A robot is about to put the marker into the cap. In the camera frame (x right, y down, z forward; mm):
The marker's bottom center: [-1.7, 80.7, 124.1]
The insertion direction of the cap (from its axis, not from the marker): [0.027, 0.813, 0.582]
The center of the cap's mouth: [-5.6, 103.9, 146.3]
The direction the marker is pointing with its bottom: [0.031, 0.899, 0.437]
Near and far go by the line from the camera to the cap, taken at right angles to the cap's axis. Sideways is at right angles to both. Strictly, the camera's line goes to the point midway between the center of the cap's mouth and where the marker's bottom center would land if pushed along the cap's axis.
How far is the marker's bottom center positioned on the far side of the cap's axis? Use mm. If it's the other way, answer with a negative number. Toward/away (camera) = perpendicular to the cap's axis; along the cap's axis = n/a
-5.2
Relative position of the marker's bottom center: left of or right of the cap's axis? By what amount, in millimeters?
right, 4.1 mm
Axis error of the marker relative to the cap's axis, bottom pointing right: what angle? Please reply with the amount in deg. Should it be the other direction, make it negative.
-1
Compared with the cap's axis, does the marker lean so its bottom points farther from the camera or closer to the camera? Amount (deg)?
closer, 10°
